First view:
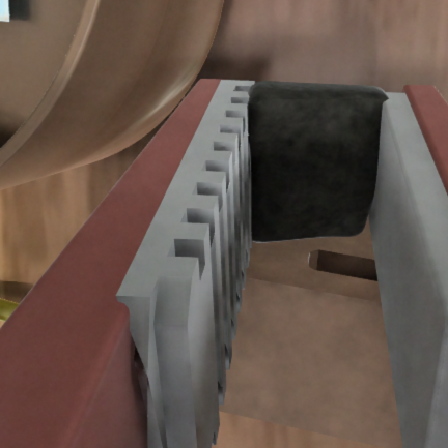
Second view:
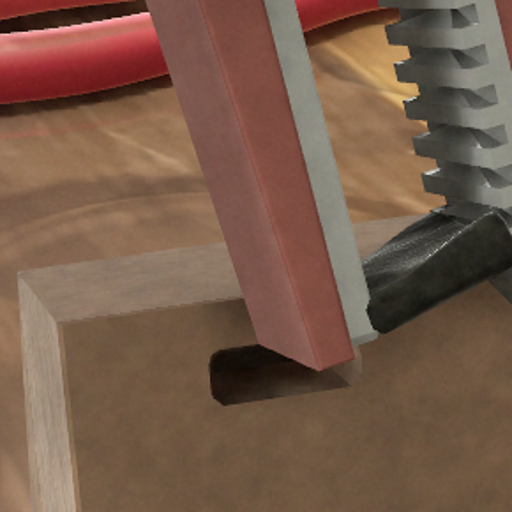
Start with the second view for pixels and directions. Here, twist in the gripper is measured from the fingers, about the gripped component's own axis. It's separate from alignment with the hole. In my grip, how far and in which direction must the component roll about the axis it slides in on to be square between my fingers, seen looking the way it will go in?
11° clockwise

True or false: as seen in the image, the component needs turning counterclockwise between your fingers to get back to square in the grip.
False

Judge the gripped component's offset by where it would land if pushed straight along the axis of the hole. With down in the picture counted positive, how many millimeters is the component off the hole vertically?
-13 mm

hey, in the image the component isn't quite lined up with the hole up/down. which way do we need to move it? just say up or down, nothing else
down

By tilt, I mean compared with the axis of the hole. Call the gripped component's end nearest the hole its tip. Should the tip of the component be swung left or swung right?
It should be swung left.

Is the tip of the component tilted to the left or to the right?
The tip is tilted to the right.

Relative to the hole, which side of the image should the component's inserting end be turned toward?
Left

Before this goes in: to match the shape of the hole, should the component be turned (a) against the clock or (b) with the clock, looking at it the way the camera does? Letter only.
b

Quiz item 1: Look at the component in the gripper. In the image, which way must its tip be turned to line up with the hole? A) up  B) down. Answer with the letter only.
A

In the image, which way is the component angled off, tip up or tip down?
Tip down

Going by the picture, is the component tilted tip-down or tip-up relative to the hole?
tip-down

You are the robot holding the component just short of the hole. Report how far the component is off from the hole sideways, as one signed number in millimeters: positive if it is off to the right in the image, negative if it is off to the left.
+7 mm
